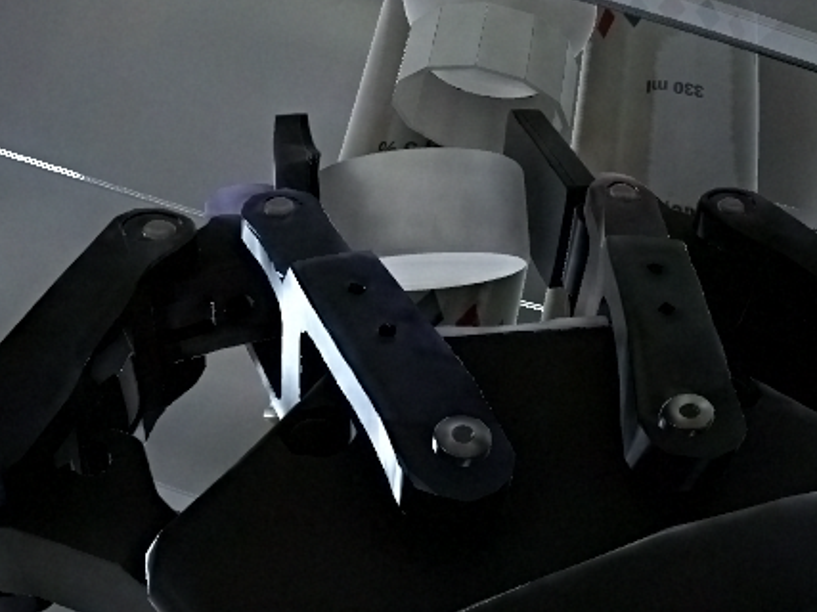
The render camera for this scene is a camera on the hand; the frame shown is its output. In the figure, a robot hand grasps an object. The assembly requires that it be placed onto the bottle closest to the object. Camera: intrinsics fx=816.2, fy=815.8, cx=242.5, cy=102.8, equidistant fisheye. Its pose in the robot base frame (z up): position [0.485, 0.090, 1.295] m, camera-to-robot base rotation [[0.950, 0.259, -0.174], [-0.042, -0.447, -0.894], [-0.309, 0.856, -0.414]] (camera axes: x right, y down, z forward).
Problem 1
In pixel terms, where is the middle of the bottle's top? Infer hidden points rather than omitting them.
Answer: (479, 116)
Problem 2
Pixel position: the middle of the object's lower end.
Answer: (413, 182)
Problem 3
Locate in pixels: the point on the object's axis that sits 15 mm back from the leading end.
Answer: (418, 256)
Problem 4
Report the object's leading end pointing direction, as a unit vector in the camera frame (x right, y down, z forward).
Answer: [0.00, -0.93, 0.37]
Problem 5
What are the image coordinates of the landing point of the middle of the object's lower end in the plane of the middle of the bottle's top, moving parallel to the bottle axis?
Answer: (432, 106)
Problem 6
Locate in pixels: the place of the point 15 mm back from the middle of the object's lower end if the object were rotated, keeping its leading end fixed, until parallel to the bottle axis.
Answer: (395, 252)
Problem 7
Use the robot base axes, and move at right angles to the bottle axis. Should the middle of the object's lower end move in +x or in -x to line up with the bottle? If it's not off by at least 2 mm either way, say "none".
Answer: +x
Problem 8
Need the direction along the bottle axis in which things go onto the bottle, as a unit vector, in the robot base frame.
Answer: [0.00, 0.00, -1.00]
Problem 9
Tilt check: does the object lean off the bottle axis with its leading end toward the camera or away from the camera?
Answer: Toward
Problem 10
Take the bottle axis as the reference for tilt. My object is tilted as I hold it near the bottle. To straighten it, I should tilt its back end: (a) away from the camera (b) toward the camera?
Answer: b
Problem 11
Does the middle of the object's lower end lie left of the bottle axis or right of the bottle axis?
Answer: Left
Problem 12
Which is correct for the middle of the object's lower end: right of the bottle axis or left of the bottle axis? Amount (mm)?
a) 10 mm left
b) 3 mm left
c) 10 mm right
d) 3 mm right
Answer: a
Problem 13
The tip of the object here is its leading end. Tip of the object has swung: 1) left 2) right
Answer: 1
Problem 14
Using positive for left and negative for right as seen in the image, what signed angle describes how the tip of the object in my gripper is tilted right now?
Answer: 17°
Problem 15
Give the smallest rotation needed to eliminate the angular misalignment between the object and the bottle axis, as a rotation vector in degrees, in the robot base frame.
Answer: [-5, -18, 0]
